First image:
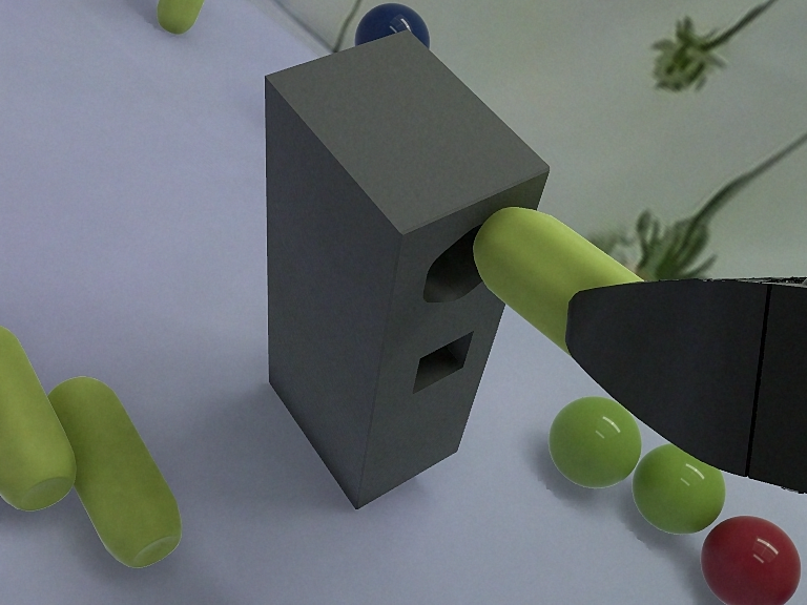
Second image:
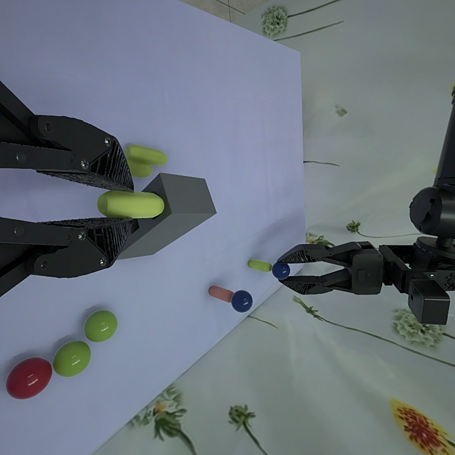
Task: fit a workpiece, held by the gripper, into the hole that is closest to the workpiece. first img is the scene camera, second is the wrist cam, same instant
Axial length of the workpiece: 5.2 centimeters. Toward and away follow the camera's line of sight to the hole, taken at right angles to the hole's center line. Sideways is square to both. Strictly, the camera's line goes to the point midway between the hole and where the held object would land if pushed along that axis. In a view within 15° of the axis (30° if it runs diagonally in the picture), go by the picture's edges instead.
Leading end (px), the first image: [494, 233]
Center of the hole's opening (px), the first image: [468, 263]
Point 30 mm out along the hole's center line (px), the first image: [554, 359]
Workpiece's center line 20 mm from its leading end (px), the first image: [560, 283]
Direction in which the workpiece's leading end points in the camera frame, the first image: [-0.63, -0.56, 0.53]
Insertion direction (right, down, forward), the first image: [-0.56, -0.69, 0.46]
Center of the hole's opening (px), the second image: [153, 205]
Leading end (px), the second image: [159, 205]
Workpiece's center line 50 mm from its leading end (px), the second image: [105, 204]
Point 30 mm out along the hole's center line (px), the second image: [121, 204]
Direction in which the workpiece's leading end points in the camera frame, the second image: [0.52, -0.05, 0.85]
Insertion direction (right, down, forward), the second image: [0.65, -0.05, 0.76]
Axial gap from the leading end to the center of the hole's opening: 1 mm
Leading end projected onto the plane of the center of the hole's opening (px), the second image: [160, 205]
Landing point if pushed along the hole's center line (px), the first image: [491, 230]
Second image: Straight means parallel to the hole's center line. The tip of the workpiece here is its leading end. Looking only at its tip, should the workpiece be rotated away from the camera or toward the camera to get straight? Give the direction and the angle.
Toward the camera, 9°
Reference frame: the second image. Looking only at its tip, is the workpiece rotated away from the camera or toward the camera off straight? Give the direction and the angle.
Away from the camera, 9°
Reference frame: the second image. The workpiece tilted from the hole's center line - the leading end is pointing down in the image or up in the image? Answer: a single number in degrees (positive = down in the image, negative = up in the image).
0
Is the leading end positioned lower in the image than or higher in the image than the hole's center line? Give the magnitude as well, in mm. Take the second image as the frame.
0 mm
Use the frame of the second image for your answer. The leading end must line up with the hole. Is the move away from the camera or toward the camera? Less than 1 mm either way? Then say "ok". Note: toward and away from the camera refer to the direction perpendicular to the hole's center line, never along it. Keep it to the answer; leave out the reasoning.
Away
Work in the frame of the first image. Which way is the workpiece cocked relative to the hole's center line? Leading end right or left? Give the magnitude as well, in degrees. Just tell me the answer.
Left, 8 deg
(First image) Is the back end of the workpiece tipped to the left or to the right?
right
